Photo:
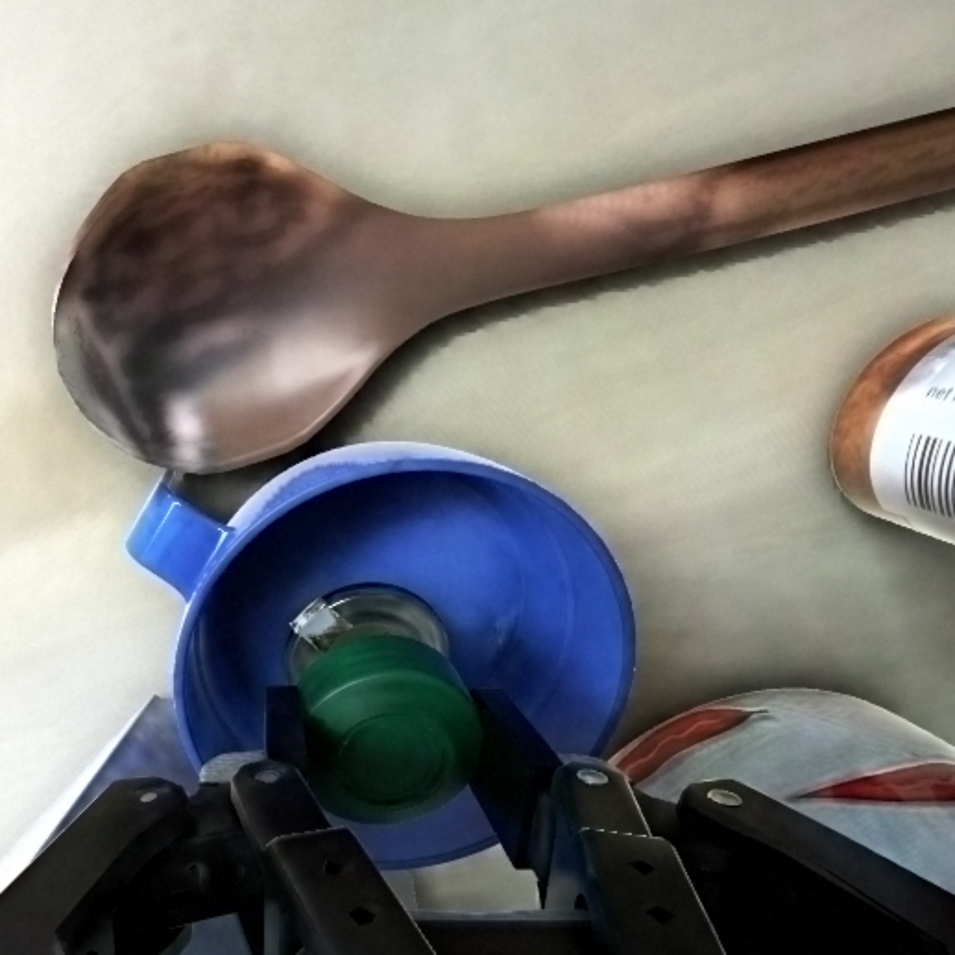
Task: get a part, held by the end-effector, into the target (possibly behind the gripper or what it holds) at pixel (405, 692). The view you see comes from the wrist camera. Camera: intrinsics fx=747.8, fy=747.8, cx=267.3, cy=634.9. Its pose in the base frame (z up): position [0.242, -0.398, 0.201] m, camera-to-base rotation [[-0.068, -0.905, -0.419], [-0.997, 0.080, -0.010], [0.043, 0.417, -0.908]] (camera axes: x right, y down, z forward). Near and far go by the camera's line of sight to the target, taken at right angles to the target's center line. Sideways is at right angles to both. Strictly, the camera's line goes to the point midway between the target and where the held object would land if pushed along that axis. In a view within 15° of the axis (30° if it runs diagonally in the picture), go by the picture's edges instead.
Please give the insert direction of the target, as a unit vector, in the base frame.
[0.00, 0.00, -1.00]
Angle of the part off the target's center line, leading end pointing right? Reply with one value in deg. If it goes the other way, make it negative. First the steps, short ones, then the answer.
Leading end at (376, 710)
10 mm back along its center line: (383, 736)
If it were straight, that would be at (384, 733)
The difference has a component of 2.0 px left
At about 4.59 px/mm, that's 2.0 / 4.59 = 0.4 mm
Its rear end leans asin(0.4 / 10) = 2° that way, so its leading end points right
Answer: 2
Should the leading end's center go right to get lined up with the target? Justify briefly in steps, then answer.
Leading end at (376, 710), target at (405, 692)
Gap along the axis ≈ 2.8 mm
Pushed straight in, it lands at (374, 704)
Its miss has a component of 33.3 px left
Scale that way ≈ 4.32 px/mm
Offset = 33.3 / 4.32 = 7.7 mm
Answer: Yes
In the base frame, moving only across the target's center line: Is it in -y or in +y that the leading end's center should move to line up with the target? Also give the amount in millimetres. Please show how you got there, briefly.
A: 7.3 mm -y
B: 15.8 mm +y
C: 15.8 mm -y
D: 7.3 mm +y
Move right ≈ 7.7 mm, along [0.31, -0.95, 0.00]
Move away from the camera ≈ -0.1 mm, along [-0.95, -0.31, 0.00]
y: 7.7 × -0.95 + -0.1 × -0.31 = -7.3 mm
Answer: A
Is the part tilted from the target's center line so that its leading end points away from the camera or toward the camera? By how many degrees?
Toward, 4°
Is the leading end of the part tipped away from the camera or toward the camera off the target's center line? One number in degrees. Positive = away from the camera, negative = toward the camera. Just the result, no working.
-4
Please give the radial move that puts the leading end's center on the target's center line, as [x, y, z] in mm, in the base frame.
[2.5, -7.3, 0.0]
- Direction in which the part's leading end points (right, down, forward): [-0.03, -0.49, 0.87]
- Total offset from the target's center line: 7.7 mm
